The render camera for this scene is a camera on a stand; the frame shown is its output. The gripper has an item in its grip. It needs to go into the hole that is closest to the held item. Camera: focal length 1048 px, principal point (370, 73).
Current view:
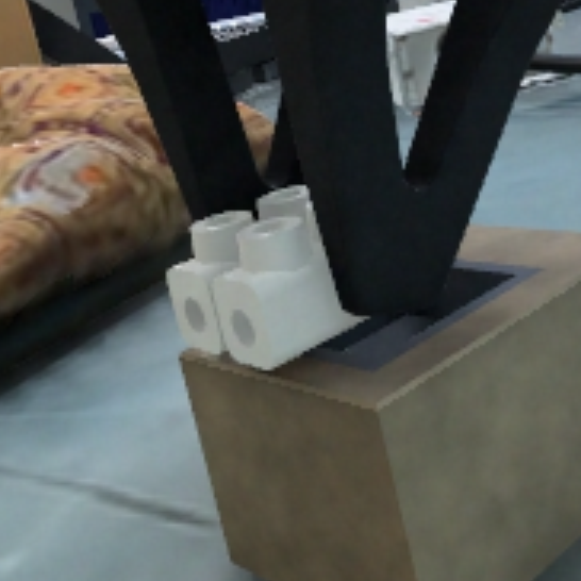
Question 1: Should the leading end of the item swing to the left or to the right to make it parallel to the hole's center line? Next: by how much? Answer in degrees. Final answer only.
0°
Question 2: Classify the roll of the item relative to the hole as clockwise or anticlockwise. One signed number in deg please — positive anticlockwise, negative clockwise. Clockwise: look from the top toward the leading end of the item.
-2
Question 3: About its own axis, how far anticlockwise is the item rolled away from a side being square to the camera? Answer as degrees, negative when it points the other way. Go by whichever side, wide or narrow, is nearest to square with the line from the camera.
33
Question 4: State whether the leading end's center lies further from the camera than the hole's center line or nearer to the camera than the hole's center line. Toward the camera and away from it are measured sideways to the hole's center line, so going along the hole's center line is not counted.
nearer
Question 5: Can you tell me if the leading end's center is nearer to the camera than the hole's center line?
yes
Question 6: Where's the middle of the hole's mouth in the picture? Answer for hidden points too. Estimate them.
(386, 303)
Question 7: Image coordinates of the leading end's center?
(303, 319)
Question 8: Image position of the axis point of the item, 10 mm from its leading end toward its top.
(286, 244)
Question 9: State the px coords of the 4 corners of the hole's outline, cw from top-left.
(255, 332), (394, 260), (517, 274), (375, 358)
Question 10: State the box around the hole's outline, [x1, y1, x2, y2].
[255, 260, 517, 358]
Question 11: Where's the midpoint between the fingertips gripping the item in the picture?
(326, 304)
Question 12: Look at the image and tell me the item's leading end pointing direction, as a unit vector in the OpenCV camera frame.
[0.21, 0.97, 0.13]
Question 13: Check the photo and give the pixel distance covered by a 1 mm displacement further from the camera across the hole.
2.5
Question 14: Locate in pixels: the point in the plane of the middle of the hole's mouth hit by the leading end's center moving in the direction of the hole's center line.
(310, 346)
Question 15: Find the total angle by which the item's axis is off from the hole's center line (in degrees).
1
